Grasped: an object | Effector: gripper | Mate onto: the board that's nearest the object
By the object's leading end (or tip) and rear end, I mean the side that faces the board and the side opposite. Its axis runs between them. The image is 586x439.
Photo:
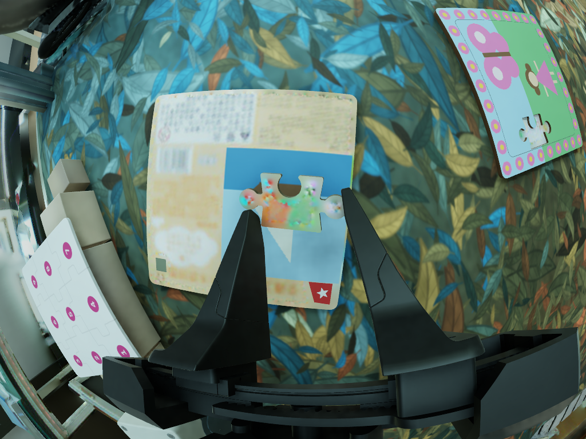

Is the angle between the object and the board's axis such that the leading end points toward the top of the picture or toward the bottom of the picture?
Up
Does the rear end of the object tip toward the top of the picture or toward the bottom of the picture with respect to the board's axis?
Down
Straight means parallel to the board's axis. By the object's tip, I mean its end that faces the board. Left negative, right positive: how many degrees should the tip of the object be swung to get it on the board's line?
-8°
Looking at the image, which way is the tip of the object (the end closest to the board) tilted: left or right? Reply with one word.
right
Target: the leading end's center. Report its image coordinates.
[292, 201]
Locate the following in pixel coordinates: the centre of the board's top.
[237, 196]
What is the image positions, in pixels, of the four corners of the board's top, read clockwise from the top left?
[155, 95], [357, 95], [336, 310], [149, 283]
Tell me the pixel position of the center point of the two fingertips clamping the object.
[294, 204]
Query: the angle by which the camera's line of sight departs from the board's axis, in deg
17°
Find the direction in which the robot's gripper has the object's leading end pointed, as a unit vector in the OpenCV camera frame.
[0.21, -0.31, 0.93]
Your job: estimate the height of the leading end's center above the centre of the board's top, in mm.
39 mm
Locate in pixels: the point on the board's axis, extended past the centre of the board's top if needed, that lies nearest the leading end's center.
[215, 200]
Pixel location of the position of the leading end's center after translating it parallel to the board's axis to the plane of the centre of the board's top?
[297, 197]
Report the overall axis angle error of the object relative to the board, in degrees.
13°
